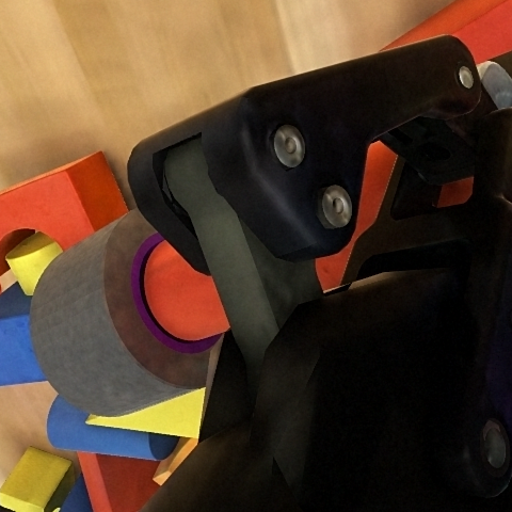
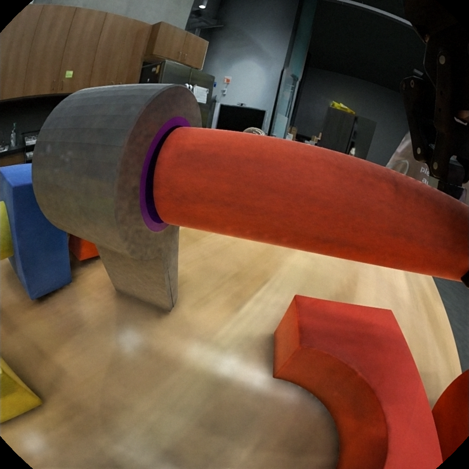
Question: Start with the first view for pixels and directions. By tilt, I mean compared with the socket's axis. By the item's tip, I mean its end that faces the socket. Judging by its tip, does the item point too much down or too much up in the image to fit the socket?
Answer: up

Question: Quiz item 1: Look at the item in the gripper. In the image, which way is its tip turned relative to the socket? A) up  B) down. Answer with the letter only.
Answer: A

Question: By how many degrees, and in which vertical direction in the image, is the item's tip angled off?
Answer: 3° up

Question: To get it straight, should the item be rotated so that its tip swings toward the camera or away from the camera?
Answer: Toward the camera
